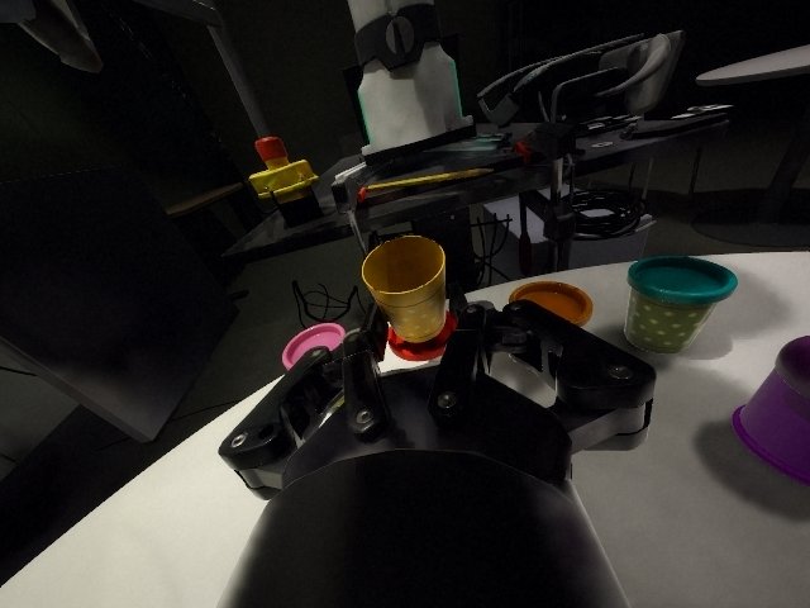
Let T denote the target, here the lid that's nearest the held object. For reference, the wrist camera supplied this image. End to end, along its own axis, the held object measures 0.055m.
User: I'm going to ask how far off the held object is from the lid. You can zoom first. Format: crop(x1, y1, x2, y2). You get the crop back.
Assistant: crop(350, 200, 510, 360)
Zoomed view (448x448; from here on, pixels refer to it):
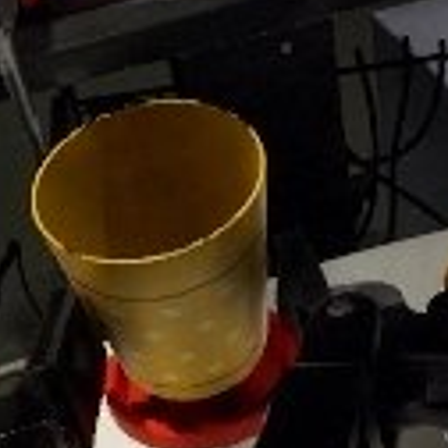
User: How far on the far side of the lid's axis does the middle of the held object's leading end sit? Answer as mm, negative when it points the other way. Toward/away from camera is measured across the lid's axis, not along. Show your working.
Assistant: Leading end at (192, 338), lid at (199, 359)
Gap along the axis ≈ 6.6 mm
Pushed straight in, it lands at (197, 358)
Its miss has a component of 1.6 px away from the camera
Scale that way ≈ 2.51 px/mm
Offset = 1.6 / 2.51 = 0.6 mm
=> +0.6
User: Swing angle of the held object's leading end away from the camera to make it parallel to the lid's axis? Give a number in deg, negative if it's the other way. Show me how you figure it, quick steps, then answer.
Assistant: If it were straight, the held object would be seen about 52° from end-on
It's seen about 37° from end-on
Its back end leans 52 - 37 = 15° towards the camera, so its leading end points away from the camera
=> -15
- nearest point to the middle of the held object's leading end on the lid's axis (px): (194, 339)
